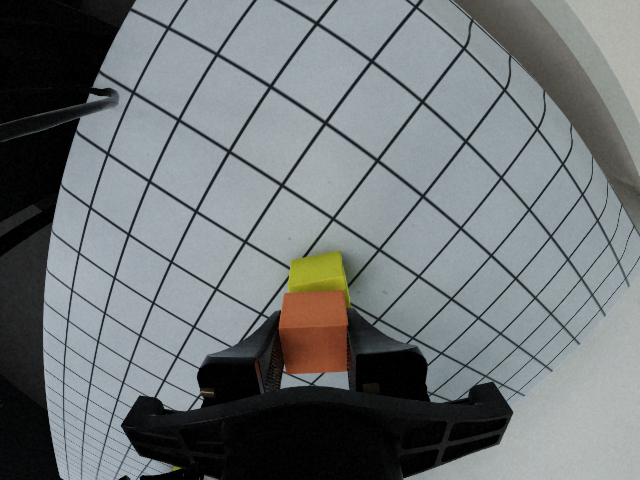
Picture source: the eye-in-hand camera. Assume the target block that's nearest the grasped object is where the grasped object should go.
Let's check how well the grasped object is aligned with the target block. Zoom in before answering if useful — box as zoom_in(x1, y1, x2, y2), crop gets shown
zoom_in(270, 240, 390, 360)
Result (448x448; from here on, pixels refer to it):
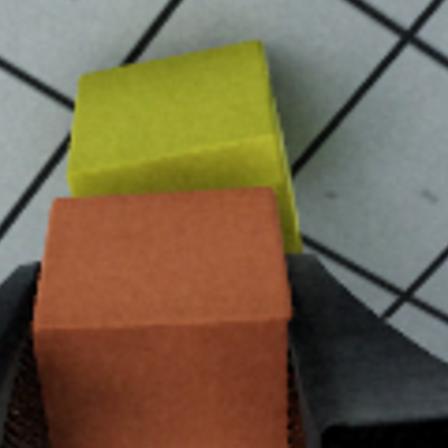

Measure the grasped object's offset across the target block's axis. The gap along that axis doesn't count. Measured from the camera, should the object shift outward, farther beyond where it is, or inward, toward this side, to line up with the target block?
Inward

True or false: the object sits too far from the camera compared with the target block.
True

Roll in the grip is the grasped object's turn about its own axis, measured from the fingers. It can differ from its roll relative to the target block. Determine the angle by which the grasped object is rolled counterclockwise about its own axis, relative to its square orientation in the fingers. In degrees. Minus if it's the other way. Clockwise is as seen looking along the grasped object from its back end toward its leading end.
0

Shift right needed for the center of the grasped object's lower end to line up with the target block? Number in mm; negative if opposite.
3.9

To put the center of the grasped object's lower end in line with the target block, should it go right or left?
right

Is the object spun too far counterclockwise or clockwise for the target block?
Clockwise

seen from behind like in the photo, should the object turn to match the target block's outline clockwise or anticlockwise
anticlockwise

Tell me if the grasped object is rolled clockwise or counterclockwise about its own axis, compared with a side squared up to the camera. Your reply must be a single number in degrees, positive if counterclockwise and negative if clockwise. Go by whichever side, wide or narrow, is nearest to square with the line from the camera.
4

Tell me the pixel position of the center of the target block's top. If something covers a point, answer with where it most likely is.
(192, 243)

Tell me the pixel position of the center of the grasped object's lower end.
(169, 277)

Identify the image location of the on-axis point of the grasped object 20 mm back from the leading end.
(169, 357)

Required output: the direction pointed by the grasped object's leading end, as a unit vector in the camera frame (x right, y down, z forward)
[-0.01, -0.39, 0.92]

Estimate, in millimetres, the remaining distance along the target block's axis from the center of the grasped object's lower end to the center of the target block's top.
4.5 mm

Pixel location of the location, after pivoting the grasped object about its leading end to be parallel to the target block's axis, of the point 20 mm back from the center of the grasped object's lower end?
(170, 360)

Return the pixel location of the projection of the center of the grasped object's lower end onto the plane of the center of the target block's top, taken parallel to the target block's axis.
(169, 260)

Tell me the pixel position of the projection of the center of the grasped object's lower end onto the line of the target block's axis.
(193, 259)
